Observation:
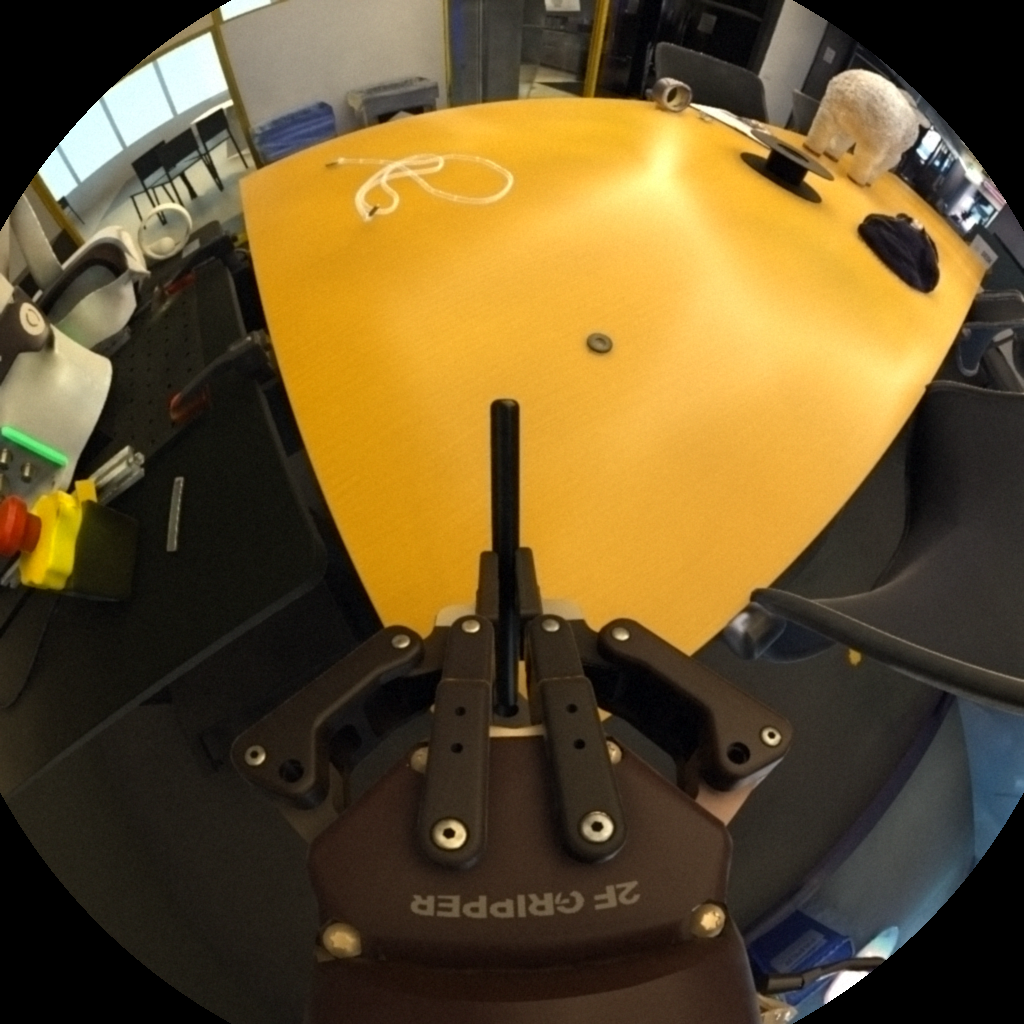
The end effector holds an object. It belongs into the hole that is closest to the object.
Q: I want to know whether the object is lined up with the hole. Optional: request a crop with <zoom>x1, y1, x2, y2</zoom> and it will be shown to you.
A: <zoom>460, 630, 570, 740</zoom>
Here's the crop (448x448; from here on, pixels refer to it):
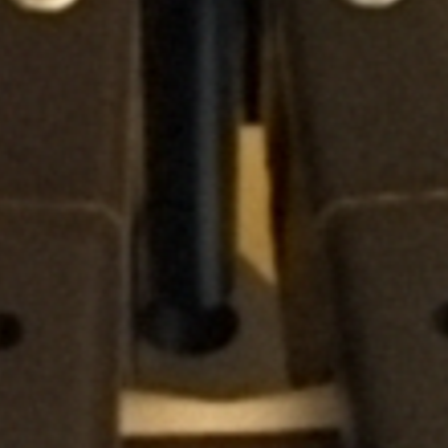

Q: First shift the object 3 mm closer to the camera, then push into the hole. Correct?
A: Yes. It's already straight, so go ahead.
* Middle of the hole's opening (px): (188, 323)
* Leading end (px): (192, 294)
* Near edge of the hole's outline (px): (188, 357)
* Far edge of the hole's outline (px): (188, 291)
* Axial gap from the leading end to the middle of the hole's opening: 1 mm
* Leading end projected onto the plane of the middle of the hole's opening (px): (192, 304)
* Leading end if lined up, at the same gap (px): (188, 313)
